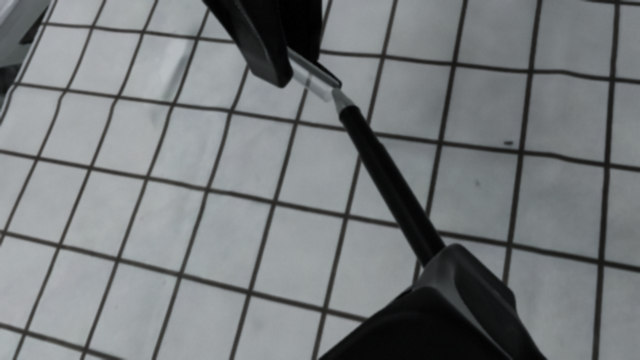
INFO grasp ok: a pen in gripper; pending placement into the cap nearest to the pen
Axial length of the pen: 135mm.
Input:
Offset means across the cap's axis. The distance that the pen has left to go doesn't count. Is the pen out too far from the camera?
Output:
No
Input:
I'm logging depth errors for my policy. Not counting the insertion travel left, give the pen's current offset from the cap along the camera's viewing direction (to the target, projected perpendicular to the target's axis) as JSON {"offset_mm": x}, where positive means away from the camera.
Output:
{"offset_mm": -6}
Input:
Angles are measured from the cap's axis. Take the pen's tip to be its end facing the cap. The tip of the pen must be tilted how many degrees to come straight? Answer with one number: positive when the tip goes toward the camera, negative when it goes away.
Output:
+24°
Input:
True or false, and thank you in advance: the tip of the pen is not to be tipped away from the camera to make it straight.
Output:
True
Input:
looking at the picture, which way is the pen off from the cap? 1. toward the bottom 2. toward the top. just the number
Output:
2
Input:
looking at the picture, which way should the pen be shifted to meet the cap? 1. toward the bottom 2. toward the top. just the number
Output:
1
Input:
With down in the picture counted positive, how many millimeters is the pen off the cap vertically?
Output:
-1 mm
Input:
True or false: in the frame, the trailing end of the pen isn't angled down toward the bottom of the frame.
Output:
False
